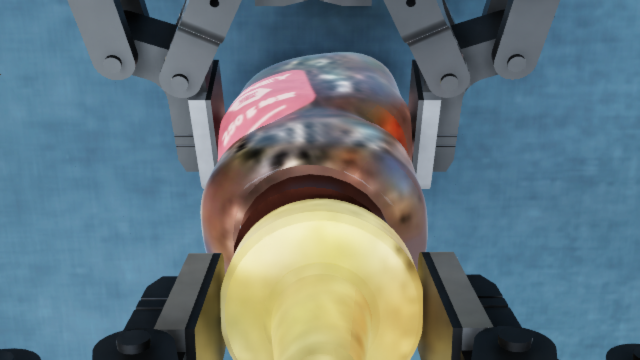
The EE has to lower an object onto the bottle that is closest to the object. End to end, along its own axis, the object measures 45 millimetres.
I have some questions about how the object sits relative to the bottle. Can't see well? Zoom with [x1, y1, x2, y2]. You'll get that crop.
[170, 80, 450, 360]
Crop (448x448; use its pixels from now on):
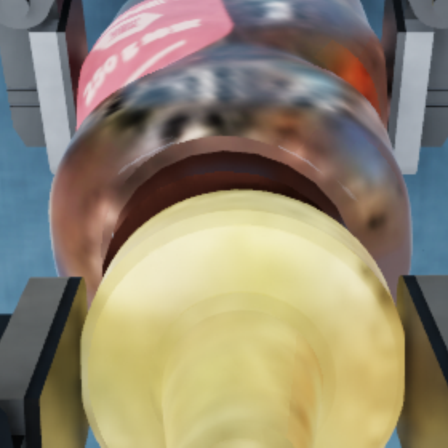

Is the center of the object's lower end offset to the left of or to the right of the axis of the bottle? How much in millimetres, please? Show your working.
Leading end at [242, 338], bottle at [229, 293]
Gap along the axis ≈ 7.6 mm
Pushed straight on, it lands at [242, 313]
Its miss has a component of 13.9 px right
Scale that way ≈ 7.03 px/mm
Offset = 13.9 / 7.03 = 2.0 mm
Final answer: 2.0 mm right

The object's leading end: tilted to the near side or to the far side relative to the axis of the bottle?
far side

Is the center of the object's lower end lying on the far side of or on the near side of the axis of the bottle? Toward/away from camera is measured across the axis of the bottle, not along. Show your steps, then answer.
Leading end at [242, 338], bottle at [229, 293]
Gap along the axis ≈ 7.6 mm
Pushed straight on, it lands at [242, 313]
Its miss has a component of 20.0 px to the far side
Scale that way ≈ 6.36 px/mm
Offset = 20.0 / 6.36 = 3.1 mm
Final answer: far side
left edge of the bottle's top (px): [99, 291]
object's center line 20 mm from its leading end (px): [242, 388]
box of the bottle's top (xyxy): [101, 172, 358, 405]
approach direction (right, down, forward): [0.00, -0.33, 0.94]
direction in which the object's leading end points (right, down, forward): [0.00, -0.15, 0.99]
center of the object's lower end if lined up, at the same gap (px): [228, 317]
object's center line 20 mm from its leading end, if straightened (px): [242, 416]
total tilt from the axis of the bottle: 11°
